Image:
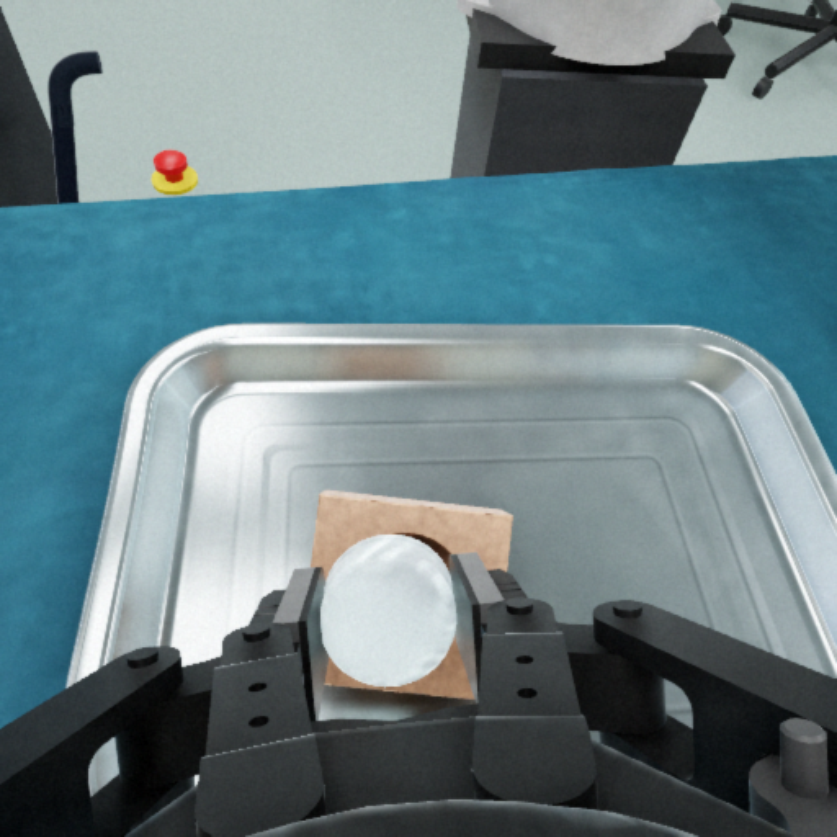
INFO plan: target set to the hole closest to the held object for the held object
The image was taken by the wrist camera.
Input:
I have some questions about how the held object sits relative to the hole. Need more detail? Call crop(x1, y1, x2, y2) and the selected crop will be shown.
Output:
crop(250, 420, 540, 710)
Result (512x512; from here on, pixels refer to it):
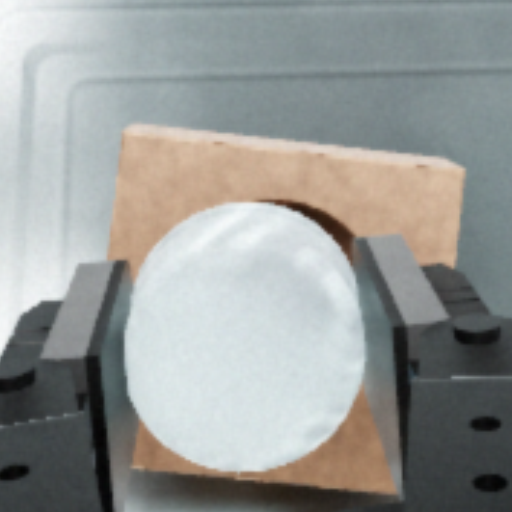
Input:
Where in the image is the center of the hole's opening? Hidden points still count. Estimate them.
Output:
(271, 312)
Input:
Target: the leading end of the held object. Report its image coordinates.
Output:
(245, 311)
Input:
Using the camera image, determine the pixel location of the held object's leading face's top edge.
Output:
(246, 199)
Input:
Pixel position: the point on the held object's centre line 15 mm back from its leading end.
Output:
(248, 353)
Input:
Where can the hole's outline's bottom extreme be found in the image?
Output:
(271, 428)
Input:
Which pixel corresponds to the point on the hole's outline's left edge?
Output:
(156, 313)
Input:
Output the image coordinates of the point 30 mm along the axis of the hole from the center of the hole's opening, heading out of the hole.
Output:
(276, 362)
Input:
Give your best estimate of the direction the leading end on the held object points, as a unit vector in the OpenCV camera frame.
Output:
[-0.07, -0.10, 0.99]
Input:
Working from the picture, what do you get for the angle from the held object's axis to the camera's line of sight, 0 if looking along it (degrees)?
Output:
21°
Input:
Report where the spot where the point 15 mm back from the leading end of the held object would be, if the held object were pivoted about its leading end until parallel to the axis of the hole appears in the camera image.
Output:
(245, 337)
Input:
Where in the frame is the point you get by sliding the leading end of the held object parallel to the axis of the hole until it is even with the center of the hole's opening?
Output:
(245, 277)
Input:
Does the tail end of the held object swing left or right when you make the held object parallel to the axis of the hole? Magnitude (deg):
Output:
left, 2°
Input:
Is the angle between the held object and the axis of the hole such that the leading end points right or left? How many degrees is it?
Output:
left, 2°
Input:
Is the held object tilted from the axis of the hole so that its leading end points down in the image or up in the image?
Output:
up
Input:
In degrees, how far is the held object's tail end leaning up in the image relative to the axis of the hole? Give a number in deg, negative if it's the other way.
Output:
-8
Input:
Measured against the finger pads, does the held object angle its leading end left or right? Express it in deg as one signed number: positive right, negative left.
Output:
0
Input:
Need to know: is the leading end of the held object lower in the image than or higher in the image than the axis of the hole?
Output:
higher
